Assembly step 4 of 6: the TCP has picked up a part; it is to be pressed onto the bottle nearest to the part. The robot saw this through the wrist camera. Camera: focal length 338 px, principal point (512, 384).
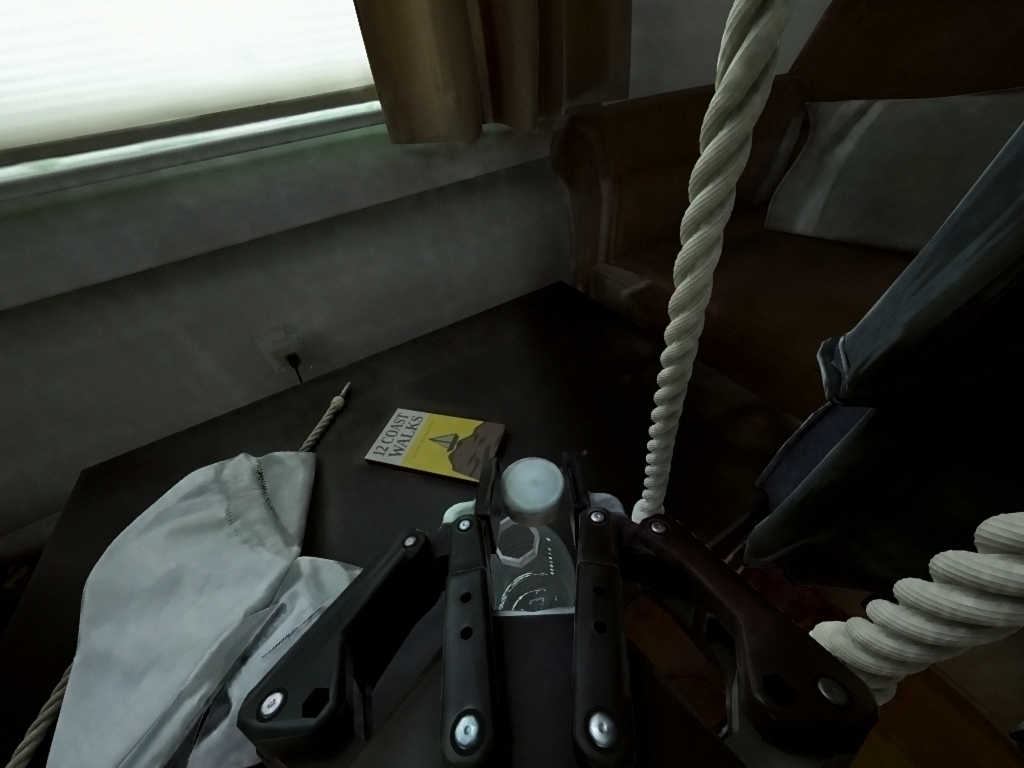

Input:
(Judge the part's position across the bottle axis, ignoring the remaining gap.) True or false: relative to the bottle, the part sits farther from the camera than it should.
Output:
True

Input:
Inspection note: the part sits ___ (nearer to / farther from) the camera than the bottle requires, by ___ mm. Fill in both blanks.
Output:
Farther from, 4.0 mm

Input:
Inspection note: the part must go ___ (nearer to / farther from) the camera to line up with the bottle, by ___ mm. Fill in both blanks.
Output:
Nearer to, 4.0 mm

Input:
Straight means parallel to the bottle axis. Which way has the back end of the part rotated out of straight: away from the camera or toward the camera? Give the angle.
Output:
Away from the camera, 4°

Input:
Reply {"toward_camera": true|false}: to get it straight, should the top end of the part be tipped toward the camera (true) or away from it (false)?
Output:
{"toward_camera": true}

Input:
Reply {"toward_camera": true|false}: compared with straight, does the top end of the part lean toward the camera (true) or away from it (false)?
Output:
{"toward_camera": false}

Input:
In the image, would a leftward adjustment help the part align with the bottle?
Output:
Yes
